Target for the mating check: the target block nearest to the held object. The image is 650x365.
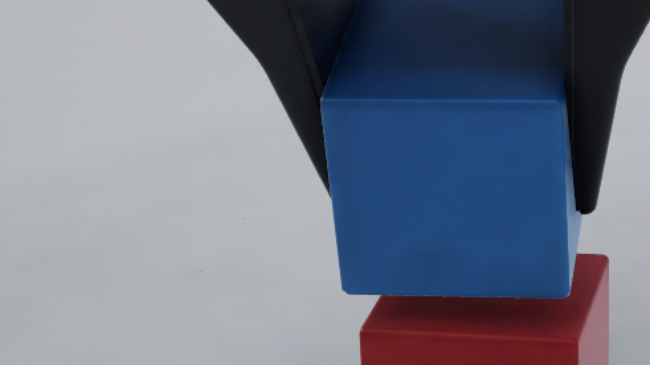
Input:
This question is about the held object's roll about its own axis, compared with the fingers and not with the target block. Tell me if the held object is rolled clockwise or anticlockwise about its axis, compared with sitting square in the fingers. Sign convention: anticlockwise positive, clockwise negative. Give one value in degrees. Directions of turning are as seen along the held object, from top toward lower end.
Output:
1
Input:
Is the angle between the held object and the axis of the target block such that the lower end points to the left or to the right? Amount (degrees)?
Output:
2 degrees right
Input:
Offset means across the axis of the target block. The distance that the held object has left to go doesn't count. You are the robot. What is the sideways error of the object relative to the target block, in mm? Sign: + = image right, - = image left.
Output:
-2 mm
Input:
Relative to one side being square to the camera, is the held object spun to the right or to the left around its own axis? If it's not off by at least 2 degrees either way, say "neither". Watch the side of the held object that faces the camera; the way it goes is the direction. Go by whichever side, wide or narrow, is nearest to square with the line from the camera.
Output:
Left
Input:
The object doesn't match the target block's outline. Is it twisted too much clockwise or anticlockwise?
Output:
anticlockwise
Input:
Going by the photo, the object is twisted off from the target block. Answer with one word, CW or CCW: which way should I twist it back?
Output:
CW
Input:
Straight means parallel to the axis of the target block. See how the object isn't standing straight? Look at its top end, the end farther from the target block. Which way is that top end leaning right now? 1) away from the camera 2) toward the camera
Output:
2
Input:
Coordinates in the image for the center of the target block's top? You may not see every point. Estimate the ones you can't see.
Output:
(488, 289)
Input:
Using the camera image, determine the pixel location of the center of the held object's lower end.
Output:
(469, 236)
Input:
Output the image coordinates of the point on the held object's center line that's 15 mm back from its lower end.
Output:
(462, 138)
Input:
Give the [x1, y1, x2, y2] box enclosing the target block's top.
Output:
[356, 243, 611, 340]
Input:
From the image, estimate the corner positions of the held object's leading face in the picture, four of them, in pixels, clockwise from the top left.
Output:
(377, 178), (588, 180), (570, 301), (341, 297)
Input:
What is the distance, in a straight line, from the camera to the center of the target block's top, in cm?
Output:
27.9 cm
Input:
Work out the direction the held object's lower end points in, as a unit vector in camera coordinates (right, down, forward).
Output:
[0.04, 0.81, 0.58]
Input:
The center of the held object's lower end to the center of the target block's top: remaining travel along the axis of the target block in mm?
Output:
7 mm
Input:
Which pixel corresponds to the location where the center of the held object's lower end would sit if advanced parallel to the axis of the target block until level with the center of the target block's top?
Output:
(471, 287)
